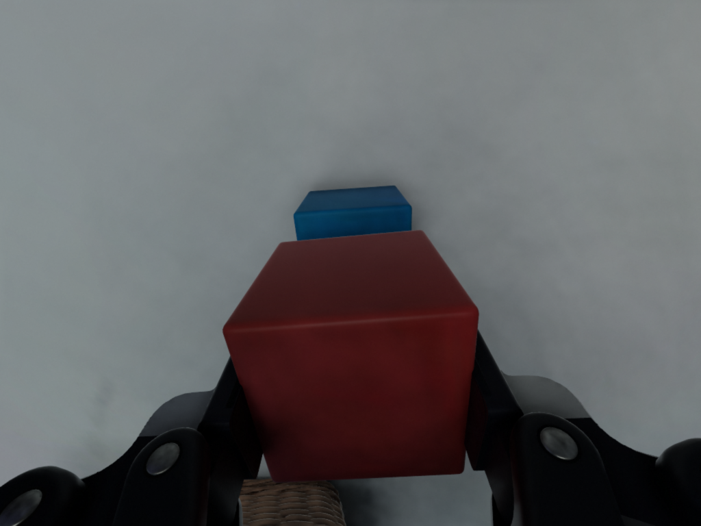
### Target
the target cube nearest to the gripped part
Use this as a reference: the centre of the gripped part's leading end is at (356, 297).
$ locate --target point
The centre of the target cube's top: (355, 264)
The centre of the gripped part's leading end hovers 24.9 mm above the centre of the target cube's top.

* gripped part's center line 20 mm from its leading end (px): (357, 330)
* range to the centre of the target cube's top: 13.1 cm
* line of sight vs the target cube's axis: 25°
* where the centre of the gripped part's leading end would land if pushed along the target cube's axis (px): (355, 268)

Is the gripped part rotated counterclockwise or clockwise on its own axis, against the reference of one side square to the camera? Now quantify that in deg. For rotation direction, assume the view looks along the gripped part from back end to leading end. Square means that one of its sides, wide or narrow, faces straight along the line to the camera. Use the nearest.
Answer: 4° counterclockwise

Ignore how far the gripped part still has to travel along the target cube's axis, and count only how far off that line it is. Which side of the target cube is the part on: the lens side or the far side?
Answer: the far side

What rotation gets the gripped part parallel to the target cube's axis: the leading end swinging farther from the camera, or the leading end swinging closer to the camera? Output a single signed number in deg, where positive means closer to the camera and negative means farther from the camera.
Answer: 0

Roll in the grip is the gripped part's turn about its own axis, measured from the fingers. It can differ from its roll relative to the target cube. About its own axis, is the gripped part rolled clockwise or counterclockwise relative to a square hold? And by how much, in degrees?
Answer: 1° counterclockwise
